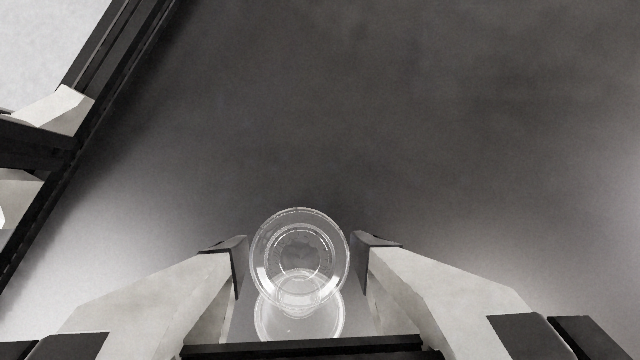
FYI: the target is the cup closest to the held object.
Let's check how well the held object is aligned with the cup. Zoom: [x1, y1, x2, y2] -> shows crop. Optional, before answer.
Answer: [140, 40, 460, 360]
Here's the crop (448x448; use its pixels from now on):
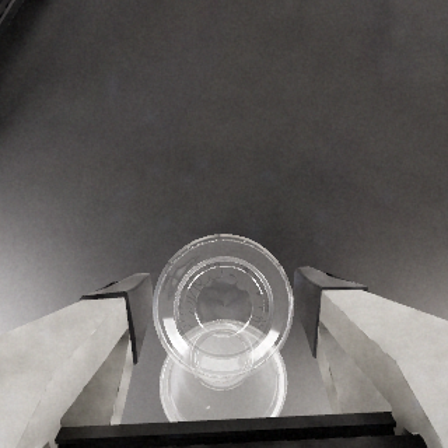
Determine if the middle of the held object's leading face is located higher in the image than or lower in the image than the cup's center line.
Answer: higher
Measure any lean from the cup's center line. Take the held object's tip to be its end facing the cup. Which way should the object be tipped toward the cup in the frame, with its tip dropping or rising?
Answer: rising
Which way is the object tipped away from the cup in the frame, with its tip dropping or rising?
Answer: dropping
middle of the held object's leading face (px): [223, 305]
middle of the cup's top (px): [224, 385]
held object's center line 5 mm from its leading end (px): [223, 306]
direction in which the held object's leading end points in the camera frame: [-0.06, 0.18, 0.98]
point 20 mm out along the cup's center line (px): [225, 407]
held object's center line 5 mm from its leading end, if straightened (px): [224, 308]
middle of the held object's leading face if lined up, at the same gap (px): [224, 389]
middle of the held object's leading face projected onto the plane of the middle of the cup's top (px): [223, 303]
